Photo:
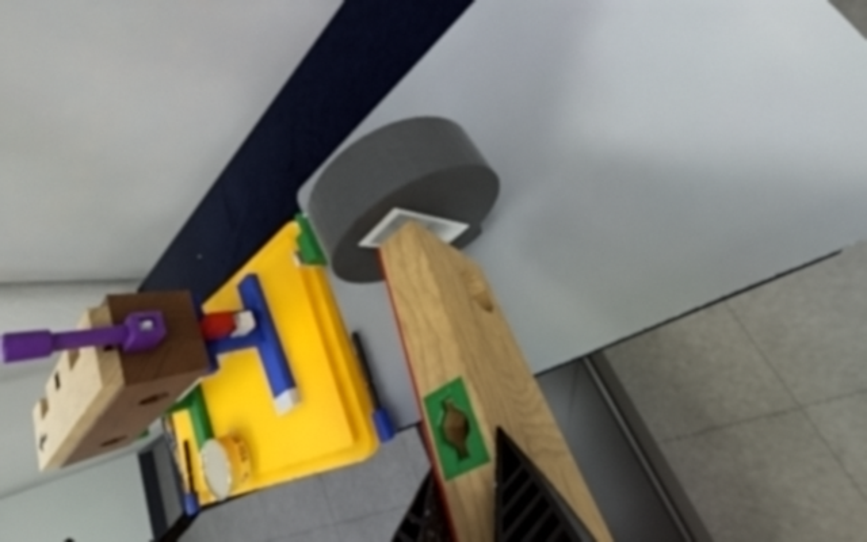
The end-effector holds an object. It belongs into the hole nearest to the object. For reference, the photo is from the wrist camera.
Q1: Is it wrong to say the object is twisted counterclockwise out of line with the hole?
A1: Yes

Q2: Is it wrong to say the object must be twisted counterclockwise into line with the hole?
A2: No

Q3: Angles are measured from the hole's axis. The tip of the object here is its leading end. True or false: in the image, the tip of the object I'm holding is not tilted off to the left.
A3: True

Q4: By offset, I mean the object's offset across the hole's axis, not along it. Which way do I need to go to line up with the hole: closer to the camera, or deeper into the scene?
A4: Deeper into the scene.

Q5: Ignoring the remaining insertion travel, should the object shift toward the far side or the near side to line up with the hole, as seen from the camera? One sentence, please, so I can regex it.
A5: It should shift toward the far side.

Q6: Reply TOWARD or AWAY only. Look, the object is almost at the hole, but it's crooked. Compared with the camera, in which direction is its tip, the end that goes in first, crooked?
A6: AWAY

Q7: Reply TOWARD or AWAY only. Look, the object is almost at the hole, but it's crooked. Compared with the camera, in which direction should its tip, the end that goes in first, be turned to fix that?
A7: TOWARD

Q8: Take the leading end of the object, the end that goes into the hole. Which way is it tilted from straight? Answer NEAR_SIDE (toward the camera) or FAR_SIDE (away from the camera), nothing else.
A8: FAR_SIDE
